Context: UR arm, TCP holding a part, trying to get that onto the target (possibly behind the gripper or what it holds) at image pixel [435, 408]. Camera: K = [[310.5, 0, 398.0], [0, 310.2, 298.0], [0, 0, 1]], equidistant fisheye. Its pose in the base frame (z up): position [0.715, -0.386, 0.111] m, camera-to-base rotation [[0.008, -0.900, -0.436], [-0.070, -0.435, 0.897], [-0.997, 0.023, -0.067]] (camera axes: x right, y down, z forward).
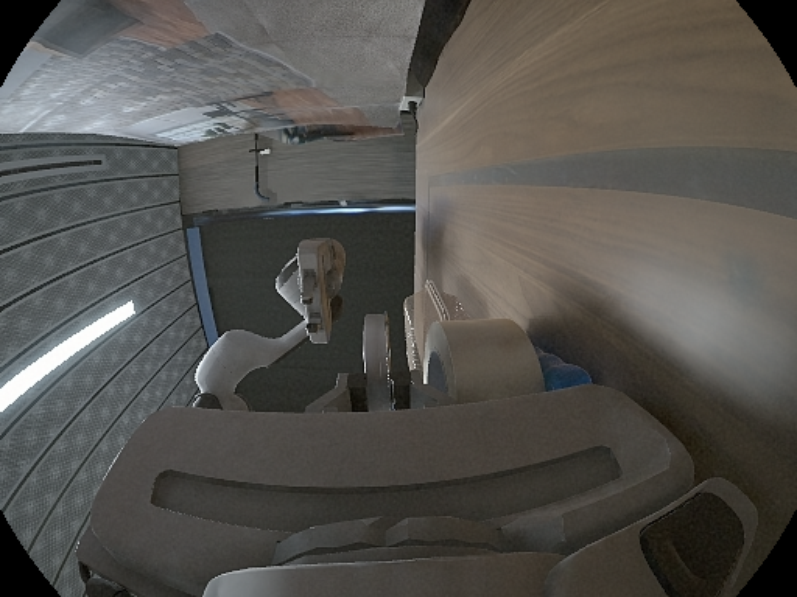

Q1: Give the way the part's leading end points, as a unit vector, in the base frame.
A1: [0.01, 0.01, -1.00]
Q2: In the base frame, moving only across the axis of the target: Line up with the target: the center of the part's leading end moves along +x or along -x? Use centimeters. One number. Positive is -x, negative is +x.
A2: 1.8
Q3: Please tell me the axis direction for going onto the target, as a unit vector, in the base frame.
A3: [0.00, 0.00, -1.00]
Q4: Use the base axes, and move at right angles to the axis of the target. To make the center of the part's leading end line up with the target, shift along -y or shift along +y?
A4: -y
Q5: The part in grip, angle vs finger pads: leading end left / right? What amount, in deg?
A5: right, 90°
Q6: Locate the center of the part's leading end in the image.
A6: (390, 377)
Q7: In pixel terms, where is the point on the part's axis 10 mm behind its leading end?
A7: (374, 378)
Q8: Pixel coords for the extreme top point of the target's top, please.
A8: (430, 323)
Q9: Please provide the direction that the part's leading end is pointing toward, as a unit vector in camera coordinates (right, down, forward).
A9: [1.00, -0.04, 0.07]
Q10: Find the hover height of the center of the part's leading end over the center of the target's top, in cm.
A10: 2.9 cm
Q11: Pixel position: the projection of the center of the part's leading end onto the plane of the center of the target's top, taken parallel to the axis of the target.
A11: (434, 375)
